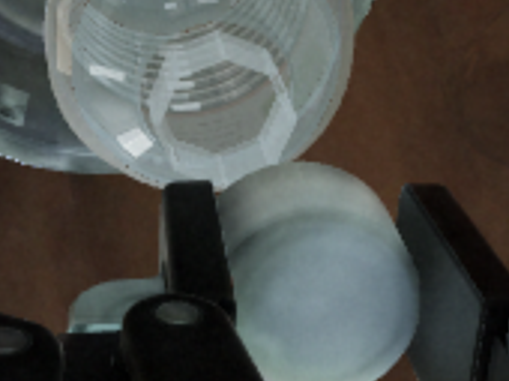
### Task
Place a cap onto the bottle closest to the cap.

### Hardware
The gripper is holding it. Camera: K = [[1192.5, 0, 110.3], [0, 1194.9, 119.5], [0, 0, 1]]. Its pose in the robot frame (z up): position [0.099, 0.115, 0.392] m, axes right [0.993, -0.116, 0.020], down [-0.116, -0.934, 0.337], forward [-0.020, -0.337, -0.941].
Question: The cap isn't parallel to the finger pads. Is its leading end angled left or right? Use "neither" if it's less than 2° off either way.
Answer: neither
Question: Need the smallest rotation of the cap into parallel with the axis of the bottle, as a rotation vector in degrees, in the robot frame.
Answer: [0, 0, 0]
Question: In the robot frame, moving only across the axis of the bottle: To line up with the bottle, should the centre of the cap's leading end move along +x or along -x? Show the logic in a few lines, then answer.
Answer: Move right ≈ -3.2 mm, along [0.97, 0.23, 0.00]
Move farther from the camera ≈ -10.5 mm, along [0.23, -0.97, 0.00]
x: -3.2 × 0.97 + -10.5 × 0.23 = -5.5 mm
Final answer: -x
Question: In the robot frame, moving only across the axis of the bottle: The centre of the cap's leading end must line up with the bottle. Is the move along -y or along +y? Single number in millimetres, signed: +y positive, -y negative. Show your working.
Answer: Move right ≈ -3.2 mm, along [0.97, 0.23, 0.00]
Move farther from the camera ≈ -10.5 mm, along [0.23, -0.97, 0.00]
y: -3.2 × 0.23 + -10.5 × -0.97 = 9.4 mm
Final answer: 9.4
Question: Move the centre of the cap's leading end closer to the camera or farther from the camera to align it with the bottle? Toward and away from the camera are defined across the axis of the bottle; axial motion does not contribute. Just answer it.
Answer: Closer
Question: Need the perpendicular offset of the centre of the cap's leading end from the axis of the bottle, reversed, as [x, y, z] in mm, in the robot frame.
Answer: [-5.6, 9.5, 0.0]
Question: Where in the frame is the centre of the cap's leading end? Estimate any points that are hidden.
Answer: (293, 255)
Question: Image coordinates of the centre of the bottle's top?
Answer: (224, 121)
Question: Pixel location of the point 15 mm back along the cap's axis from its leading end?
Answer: (311, 305)
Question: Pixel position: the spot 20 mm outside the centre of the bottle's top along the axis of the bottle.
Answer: (239, 165)
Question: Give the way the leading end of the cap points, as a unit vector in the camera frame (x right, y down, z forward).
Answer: [-0.02, -0.34, 0.94]
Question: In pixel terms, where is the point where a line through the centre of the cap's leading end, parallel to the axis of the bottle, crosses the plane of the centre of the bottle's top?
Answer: (261, 169)
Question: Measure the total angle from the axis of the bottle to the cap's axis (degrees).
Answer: 0°
